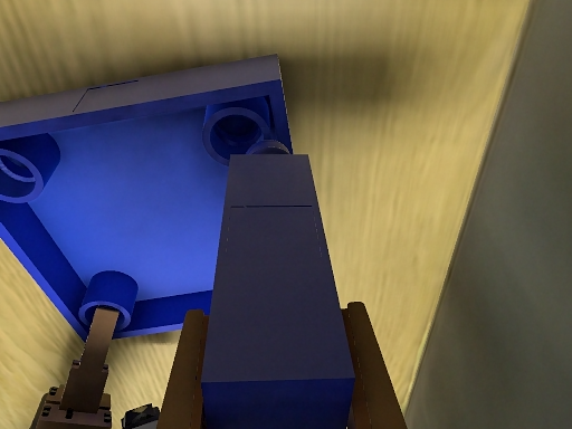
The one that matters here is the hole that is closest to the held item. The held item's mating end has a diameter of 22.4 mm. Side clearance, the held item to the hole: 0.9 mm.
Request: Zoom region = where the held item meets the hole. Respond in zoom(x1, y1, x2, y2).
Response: zoom(140, 40, 410, 310)
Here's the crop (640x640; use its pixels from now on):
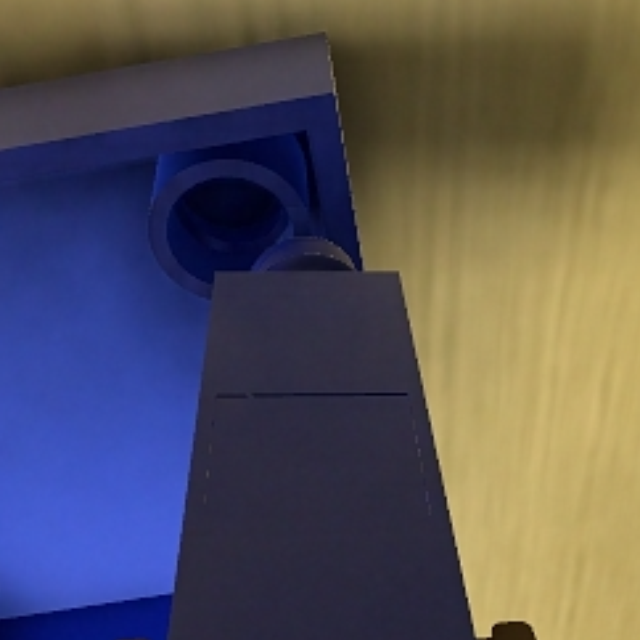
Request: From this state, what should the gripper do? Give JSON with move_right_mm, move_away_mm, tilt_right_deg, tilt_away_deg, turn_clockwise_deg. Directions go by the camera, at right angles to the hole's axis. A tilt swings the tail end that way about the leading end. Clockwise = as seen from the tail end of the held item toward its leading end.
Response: {"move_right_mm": -14.2, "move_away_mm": -2.9, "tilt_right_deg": 1, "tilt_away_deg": 7, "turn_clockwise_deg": 0}
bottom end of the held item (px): [304, 284]
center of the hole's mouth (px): [229, 234]
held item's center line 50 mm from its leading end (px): [309, 436]
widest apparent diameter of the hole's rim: 127 px
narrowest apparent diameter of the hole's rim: 109 px
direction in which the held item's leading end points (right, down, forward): [-0.05, -0.55, 0.83]
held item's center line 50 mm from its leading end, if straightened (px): [315, 465]
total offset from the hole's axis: 0.014 m
